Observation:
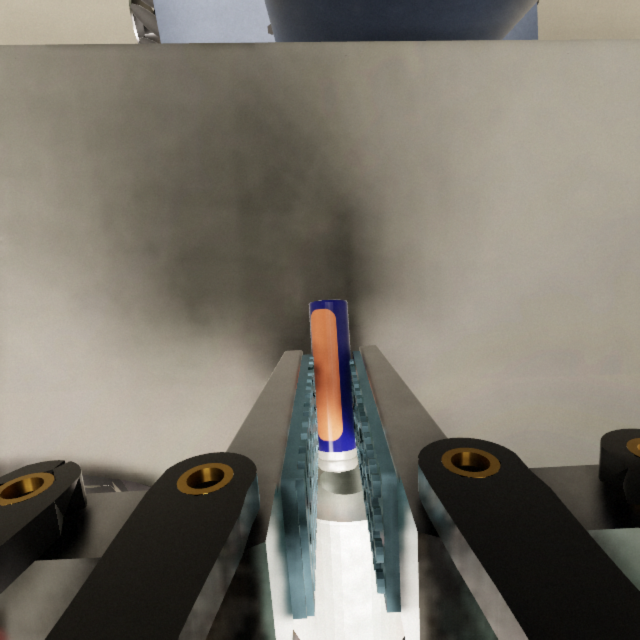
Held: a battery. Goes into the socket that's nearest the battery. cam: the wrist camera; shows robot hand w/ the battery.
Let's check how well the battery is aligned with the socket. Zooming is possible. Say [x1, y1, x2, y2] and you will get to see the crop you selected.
[250, 300, 470, 520]
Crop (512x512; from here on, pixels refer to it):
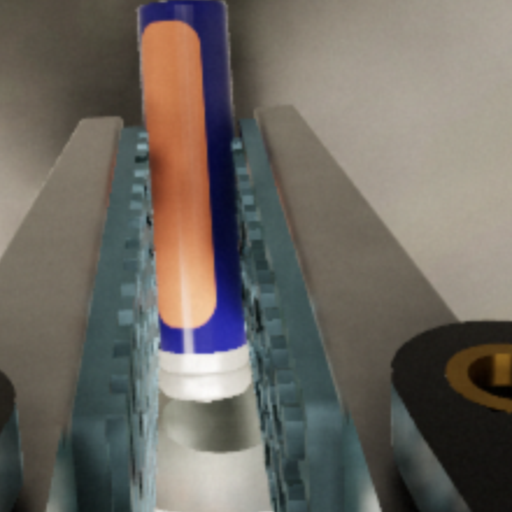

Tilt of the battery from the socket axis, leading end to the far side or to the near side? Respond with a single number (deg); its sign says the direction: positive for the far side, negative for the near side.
-15.2

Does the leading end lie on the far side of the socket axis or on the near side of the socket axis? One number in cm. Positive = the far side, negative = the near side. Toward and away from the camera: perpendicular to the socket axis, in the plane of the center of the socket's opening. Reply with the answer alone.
-0.1

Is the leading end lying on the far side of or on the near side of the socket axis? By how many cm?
0.1 cm to the near side

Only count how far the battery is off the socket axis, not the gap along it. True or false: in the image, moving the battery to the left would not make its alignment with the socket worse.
False

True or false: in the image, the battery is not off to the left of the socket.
False

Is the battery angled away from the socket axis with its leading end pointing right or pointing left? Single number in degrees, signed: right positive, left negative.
1.2

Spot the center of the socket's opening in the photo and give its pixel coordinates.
[220, 416]

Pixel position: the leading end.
[205, 397]

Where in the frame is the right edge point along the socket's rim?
[280, 415]

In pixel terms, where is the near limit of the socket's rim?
[222, 453]

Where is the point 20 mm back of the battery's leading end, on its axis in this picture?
[194, 217]

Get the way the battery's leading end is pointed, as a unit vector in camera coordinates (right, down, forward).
[0.06, 1.00, -0.06]

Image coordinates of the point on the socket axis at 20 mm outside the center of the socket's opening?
[214, 251]

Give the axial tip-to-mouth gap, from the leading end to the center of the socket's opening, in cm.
0.3

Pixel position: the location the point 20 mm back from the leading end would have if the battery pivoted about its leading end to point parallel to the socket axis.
[198, 229]

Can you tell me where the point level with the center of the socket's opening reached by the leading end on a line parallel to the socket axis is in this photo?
[206, 420]

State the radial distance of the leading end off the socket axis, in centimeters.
0.2
